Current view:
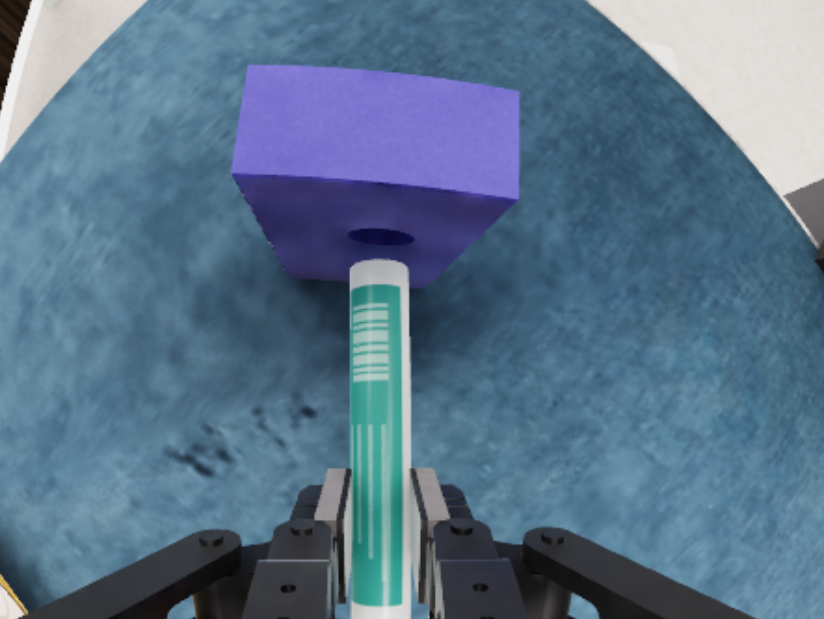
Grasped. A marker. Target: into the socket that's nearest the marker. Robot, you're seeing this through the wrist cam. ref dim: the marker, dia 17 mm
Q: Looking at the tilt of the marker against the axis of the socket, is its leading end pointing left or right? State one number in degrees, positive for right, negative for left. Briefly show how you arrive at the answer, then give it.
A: Leading end at (378, 268)
50 mm back along its center line: (380, 440)
If it were straight, that would be at (365, 438)
The difference has a component of 14.6 px right
At about 3.51 px/mm, that's 14.6 / 3.51 = 4.2 mm
Its tail end leans asin(4.2 / 50) = 5° that way, so its leading end points left
Final answer: -5
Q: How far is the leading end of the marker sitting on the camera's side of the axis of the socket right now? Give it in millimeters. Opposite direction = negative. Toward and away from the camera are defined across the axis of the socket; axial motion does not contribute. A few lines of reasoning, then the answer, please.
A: Leading end at (378, 268), socket at (380, 237)
Gap along the axis ≈ 6.7 mm
Pushed straight in, it lands at (380, 246)
Its miss has a component of 9.5 px farther from the camera
Scale that way ≈ 0.82 px/mm
Offset = 9.5 / 0.82 = 11.6 mm
Final answer: -11.6
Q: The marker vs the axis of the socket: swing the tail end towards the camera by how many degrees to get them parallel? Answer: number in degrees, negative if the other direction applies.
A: -9
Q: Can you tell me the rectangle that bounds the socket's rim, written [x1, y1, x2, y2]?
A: [347, 228, 414, 245]
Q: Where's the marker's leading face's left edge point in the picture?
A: (349, 268)
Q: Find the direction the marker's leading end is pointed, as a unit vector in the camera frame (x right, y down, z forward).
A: [0.00, -1.00, 0.10]
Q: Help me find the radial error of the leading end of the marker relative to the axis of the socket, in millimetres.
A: 11.5 mm
